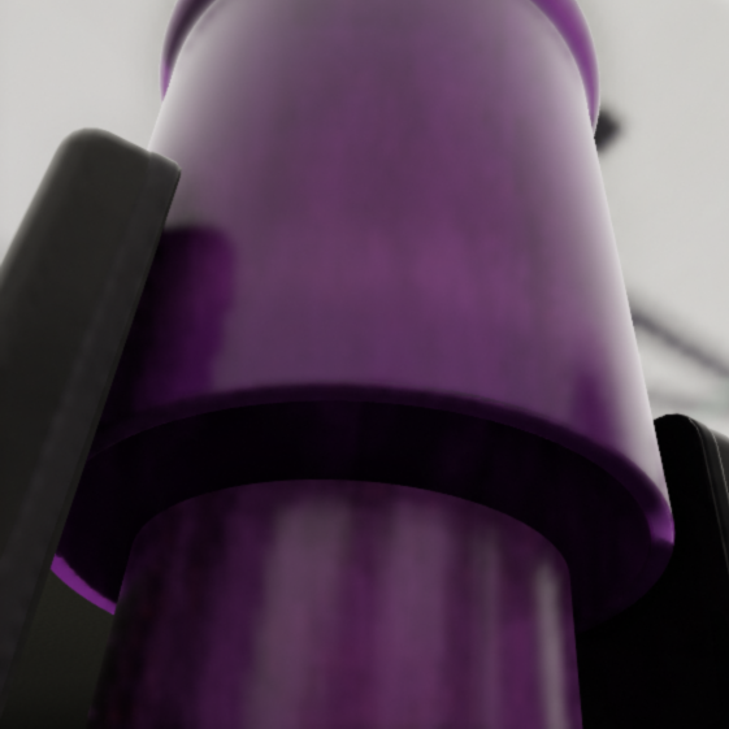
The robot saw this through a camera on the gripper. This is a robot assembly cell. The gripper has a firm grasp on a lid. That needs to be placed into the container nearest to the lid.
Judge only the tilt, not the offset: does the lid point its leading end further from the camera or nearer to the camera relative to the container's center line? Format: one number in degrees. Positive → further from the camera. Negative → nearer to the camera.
-1
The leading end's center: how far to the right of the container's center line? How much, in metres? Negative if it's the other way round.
-0.0002
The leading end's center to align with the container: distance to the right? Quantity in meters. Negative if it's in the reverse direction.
0.0002
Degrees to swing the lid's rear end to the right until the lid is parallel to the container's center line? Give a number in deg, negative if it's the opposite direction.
1
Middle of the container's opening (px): (355, 566)
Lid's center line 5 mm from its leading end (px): (345, 659)
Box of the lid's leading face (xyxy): [131, 479, 568, 652]
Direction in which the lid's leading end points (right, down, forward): [0.03, -0.77, 0.63]
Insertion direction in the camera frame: [0.01, -0.76, 0.65]
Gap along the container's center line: 0.0012 m
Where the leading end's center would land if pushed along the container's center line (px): (352, 566)
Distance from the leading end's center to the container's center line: 0.0002 m
